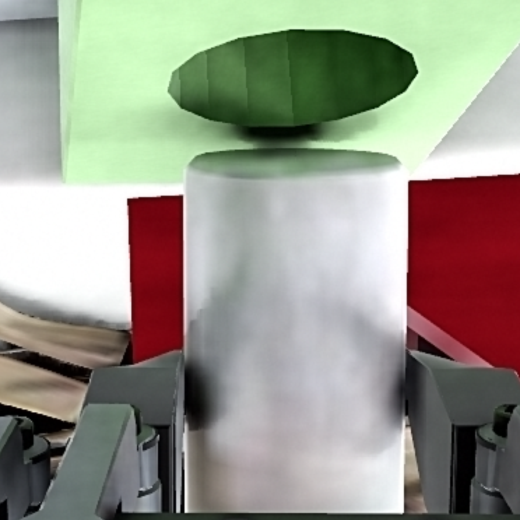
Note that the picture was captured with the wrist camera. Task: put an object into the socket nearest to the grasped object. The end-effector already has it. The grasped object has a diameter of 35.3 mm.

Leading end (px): (295, 155)
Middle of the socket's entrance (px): (292, 82)
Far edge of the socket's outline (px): (295, 126)
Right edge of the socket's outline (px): (418, 71)
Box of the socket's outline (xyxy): [167, 29, 418, 126]
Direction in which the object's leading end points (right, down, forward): [0.00, -0.99, -0.11]
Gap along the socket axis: 7 mm
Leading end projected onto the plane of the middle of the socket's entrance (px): (292, 112)
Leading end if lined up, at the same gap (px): (295, 127)

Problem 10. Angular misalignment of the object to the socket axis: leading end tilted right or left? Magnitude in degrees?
Right, 5 degrees

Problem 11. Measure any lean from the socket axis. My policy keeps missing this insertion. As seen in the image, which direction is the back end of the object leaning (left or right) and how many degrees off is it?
Left, 5 degrees

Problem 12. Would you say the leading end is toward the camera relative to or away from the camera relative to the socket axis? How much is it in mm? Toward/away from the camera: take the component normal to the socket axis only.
Away, 13 mm

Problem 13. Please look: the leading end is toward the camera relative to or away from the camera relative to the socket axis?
Away

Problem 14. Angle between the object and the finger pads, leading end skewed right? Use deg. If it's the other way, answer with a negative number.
0

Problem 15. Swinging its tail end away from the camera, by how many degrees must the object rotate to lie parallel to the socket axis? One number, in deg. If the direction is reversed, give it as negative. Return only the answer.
-24

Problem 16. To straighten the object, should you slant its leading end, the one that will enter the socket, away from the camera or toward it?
away
